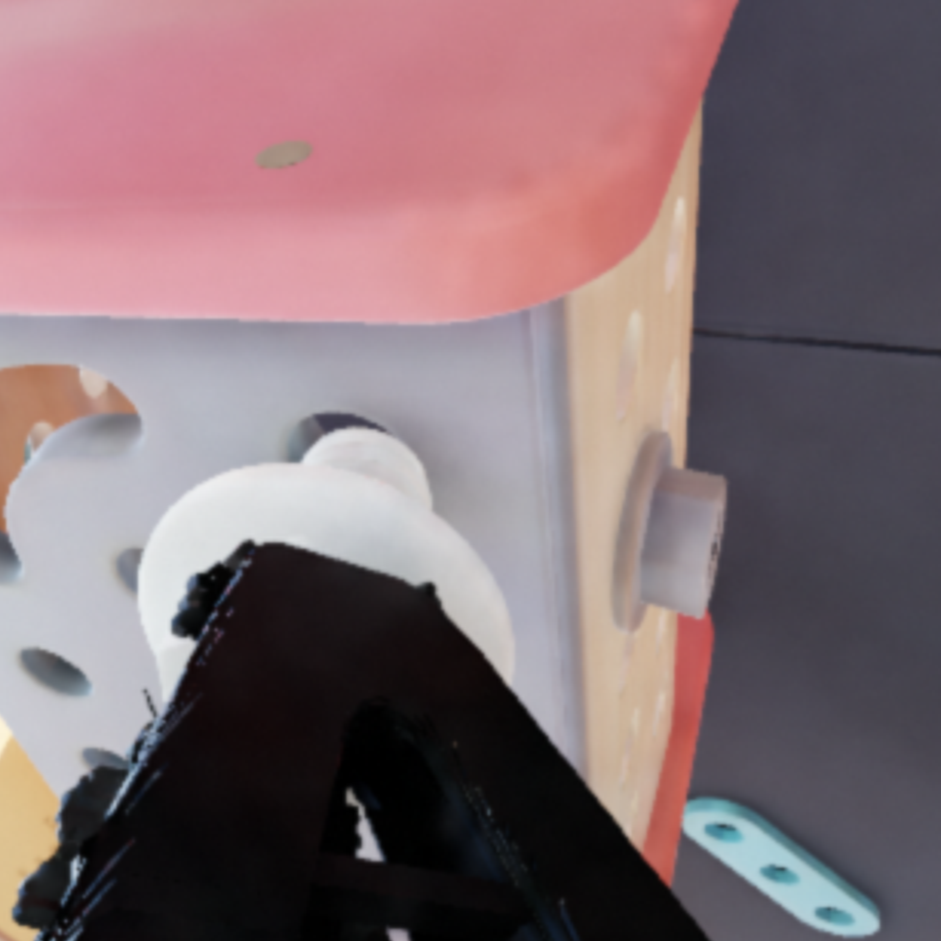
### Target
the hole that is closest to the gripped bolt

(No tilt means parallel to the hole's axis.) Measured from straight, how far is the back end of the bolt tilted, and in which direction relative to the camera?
14°, toward the camera
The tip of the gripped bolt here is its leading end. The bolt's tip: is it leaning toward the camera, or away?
away
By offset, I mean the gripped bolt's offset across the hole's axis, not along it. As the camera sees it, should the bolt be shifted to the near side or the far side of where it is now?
the far side
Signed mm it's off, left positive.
-3 mm
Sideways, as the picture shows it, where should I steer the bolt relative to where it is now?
Further left
